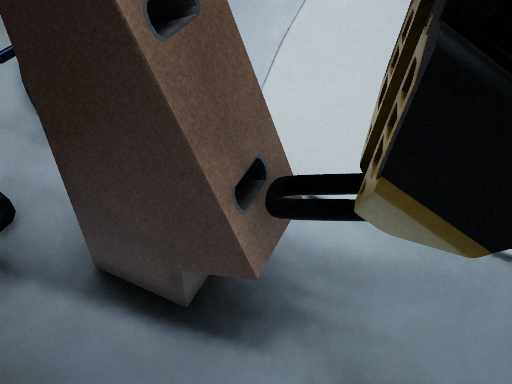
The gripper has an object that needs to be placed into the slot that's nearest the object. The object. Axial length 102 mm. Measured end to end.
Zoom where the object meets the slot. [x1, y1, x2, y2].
[220, 140, 390, 310]
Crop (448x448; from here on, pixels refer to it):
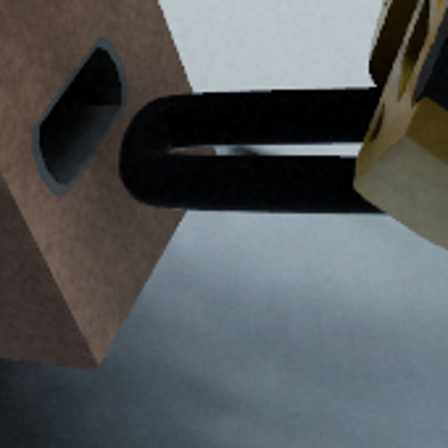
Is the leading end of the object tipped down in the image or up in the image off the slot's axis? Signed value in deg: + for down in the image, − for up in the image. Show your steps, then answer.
Leading end at [122, 151]
20 mm back along its center line: [263, 150]
If it were straight, that would be at [250, 153]
The difference has a component of 2.2 px up in the image
At about 7.46 px/mm, that's 2.2 / 7.46 = 0.3 mm
Its rear end leans asin(0.3 / 20) = 1° that way, so its leading end points down in the image
Final answer: 1
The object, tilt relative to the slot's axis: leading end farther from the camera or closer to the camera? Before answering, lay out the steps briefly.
If it were straight, the object would be seen about 58° from end-on
It's seen about 74° from end-on
Its rear end leans 74 - 58 = 16° farther from the camera, so its leading end points closer to the camera
Final answer: Closer
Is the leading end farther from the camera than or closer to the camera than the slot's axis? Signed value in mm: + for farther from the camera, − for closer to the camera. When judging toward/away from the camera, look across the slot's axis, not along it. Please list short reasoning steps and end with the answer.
Leading end at [122, 151], slot at [82, 114]
Gap along the axis ≈ 4.2 mm
Pushed straight in, it lands at [97, 150]
Its miss has a component of 15.0 px farther from the camera
Scale that way ≈ 3.9 px/mm
Offset = 15.0 / 3.9 = 3.8 mm
Final answer: 3.8
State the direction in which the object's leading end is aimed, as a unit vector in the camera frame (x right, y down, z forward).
[-0.96, 0.01, 0.29]
